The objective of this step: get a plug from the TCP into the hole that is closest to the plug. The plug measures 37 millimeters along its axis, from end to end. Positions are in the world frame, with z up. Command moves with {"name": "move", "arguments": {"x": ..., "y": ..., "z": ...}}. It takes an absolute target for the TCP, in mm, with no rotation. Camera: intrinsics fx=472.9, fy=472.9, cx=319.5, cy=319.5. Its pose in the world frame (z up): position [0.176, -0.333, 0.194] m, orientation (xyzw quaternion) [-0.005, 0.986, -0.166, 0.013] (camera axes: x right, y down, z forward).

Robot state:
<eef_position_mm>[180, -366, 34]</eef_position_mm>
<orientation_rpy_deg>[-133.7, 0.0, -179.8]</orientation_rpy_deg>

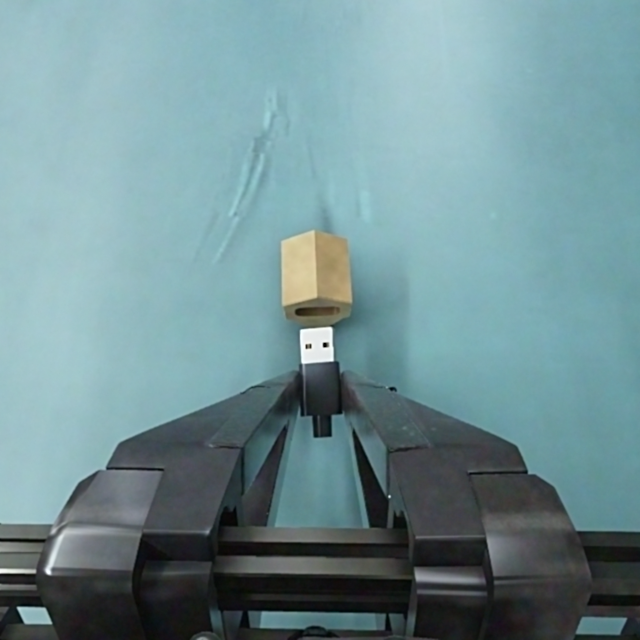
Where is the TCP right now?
[180, -366, 34]

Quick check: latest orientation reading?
[-133.7, 0.0, -179.8]

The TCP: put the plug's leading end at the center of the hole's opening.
{"name": "move", "arguments": {"x": 180, "y": -376, "z": 26}}

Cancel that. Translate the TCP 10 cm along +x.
{"name": "move", "arguments": {"x": 280, "y": -366, "z": 34}}
